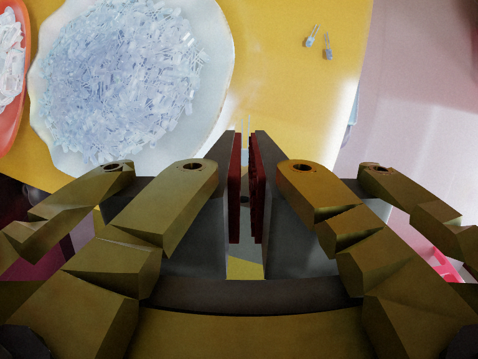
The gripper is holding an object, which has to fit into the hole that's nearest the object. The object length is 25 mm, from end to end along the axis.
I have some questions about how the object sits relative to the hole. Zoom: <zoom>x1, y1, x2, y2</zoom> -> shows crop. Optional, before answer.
<zoom>170, 80, 320, 230</zoom>
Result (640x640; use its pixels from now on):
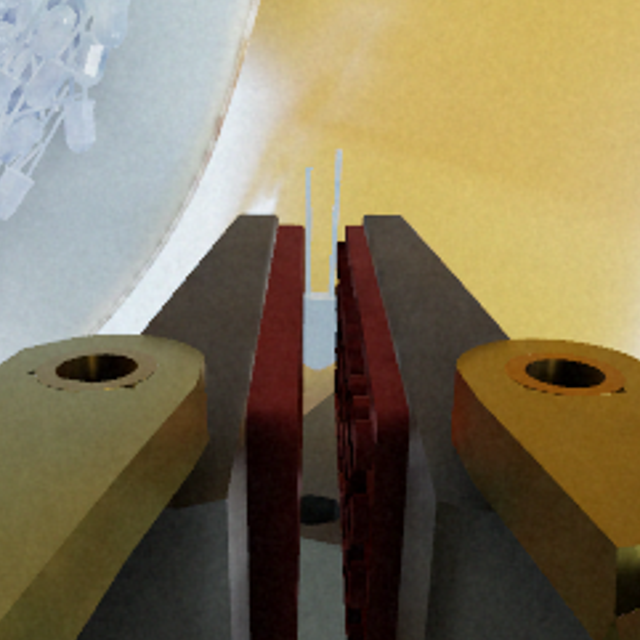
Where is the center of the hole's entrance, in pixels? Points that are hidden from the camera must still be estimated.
(310, 509)
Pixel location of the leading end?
(316, 368)
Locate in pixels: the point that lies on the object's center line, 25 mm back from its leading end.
(325, 151)
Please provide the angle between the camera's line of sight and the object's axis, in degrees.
77°
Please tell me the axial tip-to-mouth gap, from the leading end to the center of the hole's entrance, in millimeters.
21.1 mm
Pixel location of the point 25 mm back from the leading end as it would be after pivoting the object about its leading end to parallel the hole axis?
(322, 151)
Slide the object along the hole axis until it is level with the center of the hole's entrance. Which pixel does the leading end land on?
(312, 531)
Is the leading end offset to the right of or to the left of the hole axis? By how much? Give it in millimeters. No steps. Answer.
Right, 0.4 mm
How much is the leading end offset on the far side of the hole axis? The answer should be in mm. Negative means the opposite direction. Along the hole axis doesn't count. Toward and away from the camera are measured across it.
-6.4
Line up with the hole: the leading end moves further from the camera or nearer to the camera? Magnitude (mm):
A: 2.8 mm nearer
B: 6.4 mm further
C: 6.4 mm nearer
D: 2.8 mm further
B
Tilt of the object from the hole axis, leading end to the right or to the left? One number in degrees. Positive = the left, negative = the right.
1
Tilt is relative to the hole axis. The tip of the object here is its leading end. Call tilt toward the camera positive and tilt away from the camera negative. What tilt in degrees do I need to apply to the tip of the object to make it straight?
-4°
